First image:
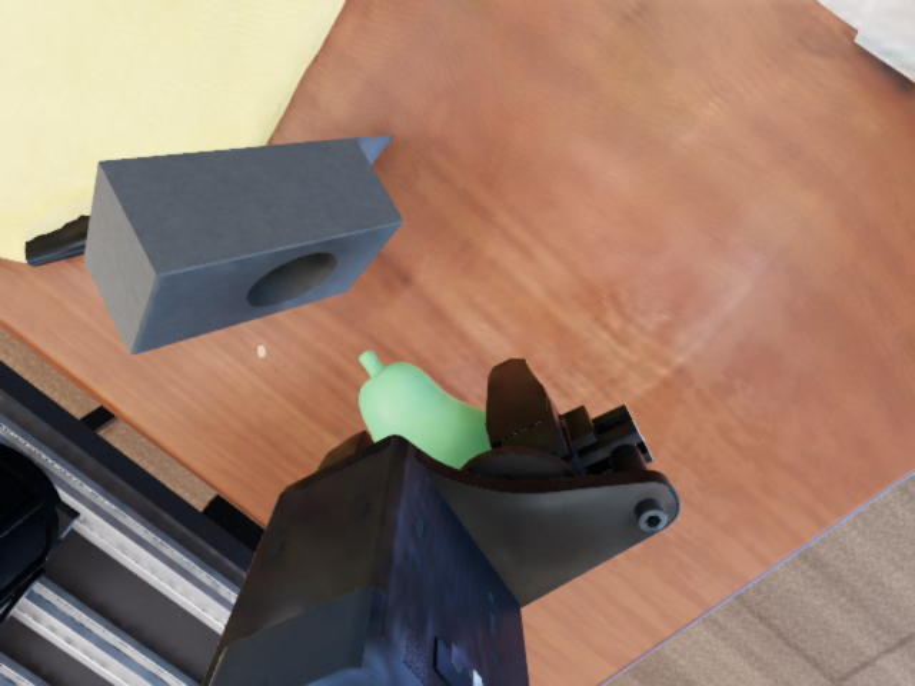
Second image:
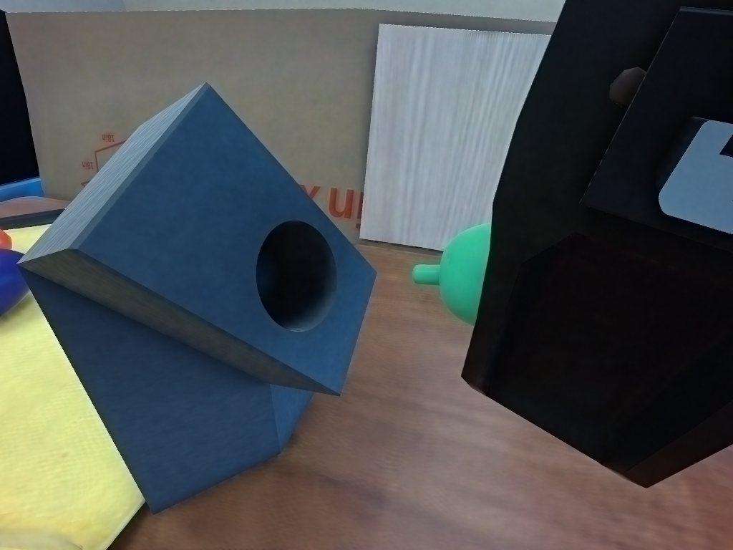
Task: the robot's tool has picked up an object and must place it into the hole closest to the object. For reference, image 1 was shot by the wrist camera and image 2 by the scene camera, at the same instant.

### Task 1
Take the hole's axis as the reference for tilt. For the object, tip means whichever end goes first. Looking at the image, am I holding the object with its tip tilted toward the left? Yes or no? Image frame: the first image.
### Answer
Yes
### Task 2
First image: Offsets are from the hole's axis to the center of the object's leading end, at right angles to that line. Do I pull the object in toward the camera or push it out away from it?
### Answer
Pull it in toward the camera, 1 mm.
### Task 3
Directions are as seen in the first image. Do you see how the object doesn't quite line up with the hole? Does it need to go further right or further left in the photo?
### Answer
It needs to go further left.
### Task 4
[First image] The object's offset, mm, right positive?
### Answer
7 mm
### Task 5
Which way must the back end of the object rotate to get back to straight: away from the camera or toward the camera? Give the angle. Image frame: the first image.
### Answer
Toward the camera, 5.1°
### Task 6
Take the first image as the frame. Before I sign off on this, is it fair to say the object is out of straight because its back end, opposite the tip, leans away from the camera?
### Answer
Yes
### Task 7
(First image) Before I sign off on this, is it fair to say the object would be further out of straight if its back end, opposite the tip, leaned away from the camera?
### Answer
Yes
